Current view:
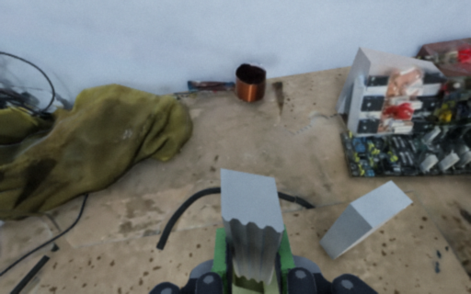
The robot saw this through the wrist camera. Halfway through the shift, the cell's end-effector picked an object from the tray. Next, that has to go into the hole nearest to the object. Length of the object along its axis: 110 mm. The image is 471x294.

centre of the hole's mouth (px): (247, 270)
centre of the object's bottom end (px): (250, 261)
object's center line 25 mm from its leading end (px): (250, 252)
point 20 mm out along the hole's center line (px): (246, 266)
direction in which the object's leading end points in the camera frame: [0.06, 0.65, 0.76]

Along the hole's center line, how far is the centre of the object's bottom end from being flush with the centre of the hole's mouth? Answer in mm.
Unclear when looking along the axis: probably 2 to 27 mm. A look from the side would settle it.
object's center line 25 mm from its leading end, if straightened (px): (250, 255)
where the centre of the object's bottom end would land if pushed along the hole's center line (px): (251, 266)

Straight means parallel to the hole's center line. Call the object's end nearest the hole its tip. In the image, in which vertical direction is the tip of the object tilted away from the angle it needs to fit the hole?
Down

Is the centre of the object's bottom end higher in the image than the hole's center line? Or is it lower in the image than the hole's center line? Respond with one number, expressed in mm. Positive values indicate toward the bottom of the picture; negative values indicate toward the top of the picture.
-3
